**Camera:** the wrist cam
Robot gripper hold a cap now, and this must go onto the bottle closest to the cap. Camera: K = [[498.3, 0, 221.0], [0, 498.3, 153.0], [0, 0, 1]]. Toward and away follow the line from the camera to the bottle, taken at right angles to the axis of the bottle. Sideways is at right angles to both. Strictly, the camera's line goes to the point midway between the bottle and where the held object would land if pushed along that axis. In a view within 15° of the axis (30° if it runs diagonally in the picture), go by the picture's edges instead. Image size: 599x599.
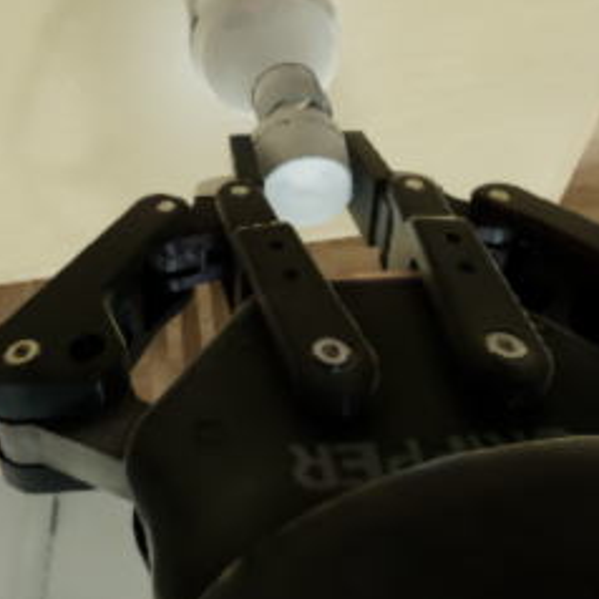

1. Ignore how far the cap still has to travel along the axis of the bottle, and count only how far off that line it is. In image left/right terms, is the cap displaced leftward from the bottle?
Yes

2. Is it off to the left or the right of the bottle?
left

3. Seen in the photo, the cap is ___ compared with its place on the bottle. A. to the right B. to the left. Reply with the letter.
B

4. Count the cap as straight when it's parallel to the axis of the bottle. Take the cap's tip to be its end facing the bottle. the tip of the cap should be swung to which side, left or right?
left

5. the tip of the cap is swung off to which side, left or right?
right

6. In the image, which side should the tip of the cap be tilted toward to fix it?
Left
